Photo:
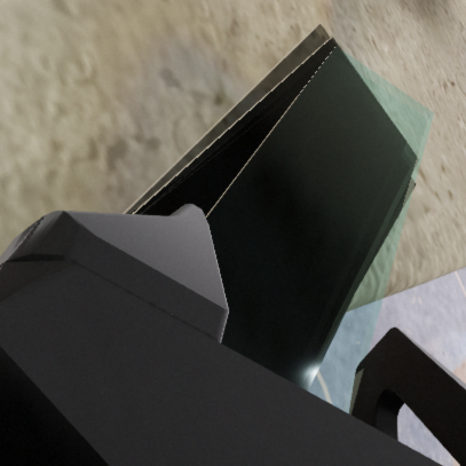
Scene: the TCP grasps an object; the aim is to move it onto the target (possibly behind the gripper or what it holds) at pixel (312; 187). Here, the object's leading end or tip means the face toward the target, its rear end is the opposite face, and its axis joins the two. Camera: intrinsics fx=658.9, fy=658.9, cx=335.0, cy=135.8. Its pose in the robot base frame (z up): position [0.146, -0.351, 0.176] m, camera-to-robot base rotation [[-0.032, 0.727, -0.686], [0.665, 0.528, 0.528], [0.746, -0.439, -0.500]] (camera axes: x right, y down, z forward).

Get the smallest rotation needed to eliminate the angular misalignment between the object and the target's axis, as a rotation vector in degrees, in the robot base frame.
[-12, 9, 0]
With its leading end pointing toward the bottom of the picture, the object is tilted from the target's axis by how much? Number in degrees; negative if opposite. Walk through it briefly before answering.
Leading end at [335, 177]
10 mm back along its center line: [355, 157]
If it were straight, that would be at [361, 164]
The difference has a component of 8.4 px toward the top of the picture
At about 3.37 px/mm, that's 8.4 / 3.37 = 2.5 mm
Its rear end leans asin(2.5 / 10) = 14° that way, so its leading end points toward the bottom of the picture
Answer: 14
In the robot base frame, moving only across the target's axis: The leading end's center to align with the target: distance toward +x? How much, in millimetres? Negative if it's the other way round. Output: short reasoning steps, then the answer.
Move toward the bottom of the picture ≈ -0.9 mm, along [0.66, 0.75, 0.00]
Move further from the camera ≈ 5.9 mm, along [-0.75, 0.66, 0.00]
x: -0.9 × 0.66 + 5.9 × -0.75 = -5.0 mm
Answer: -5.0
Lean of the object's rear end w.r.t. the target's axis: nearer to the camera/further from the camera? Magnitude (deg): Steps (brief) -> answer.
Leading end at [335, 177]
10 mm back along its center line: [355, 157]
If it were straight, that would be at [361, 164]
The difference has a component of 0.3 px nearer to the camera
At about 1.65 px/mm, that's 0.3 / 1.65 = 0.2 mm
Its rear end leans asin(0.2 / 10) = 1° that way, so its leading end points further from the camera
Answer: 1° nearer
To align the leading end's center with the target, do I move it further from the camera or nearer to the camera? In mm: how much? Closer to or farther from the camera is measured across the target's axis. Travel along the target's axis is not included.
5.9 mm further
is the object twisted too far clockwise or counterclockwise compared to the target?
counterclockwise
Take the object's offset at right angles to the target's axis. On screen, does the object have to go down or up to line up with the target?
Up
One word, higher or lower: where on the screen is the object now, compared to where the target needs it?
lower
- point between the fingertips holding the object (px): [283, 291]
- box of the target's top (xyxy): [98, 36, 420, 456]
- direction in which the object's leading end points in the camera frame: [-0.59, 0.64, 0.49]
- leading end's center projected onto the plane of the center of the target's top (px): [305, 194]
